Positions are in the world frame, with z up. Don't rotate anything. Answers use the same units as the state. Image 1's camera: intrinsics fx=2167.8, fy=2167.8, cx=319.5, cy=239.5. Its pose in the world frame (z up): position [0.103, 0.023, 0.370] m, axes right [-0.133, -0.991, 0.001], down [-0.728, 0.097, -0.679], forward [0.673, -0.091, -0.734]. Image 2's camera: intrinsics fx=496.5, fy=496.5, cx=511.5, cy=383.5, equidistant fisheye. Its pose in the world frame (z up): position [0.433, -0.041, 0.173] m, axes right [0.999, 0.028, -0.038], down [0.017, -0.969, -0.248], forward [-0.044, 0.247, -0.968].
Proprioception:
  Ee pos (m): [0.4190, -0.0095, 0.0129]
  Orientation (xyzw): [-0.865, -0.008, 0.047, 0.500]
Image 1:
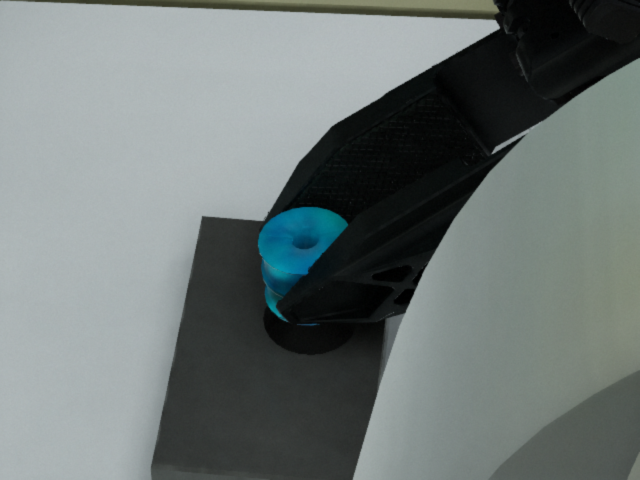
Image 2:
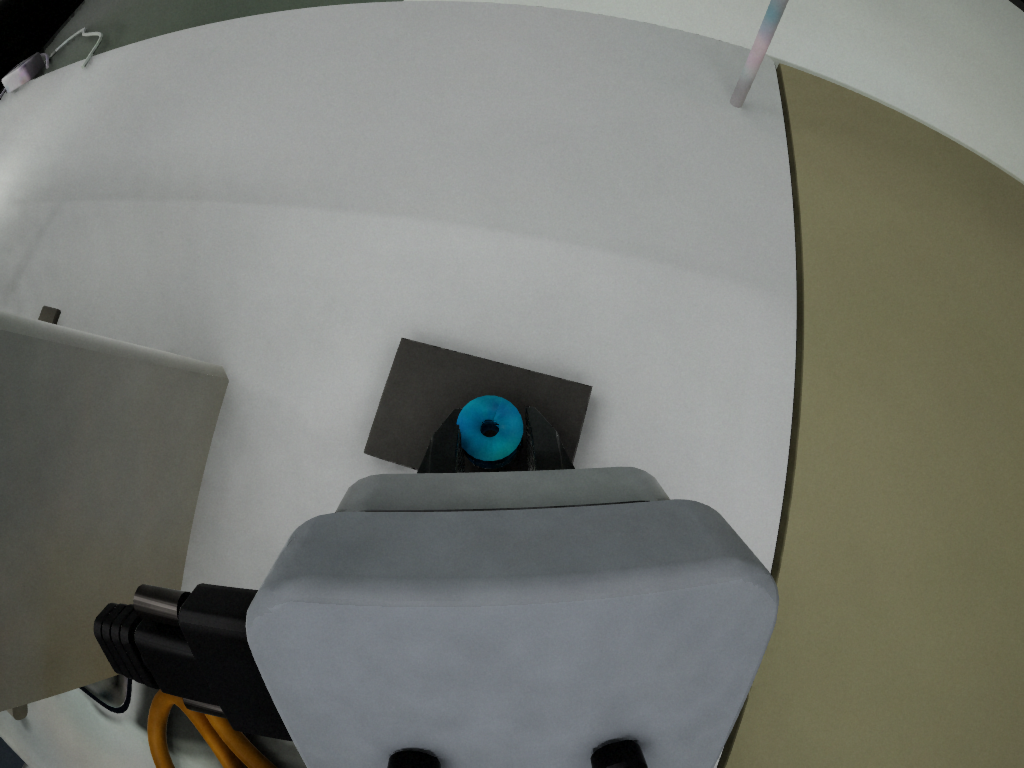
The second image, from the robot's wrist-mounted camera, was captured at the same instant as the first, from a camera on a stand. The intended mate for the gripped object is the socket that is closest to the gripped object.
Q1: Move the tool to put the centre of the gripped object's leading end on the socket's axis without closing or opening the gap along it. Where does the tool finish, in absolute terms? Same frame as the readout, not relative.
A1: [0.4191, -0.0094, 0.0129]
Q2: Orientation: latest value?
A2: [-0.865, -0.008, 0.047, 0.500]
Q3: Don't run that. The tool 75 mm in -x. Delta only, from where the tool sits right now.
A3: [-0.0750, 0.0000, 0.0000]
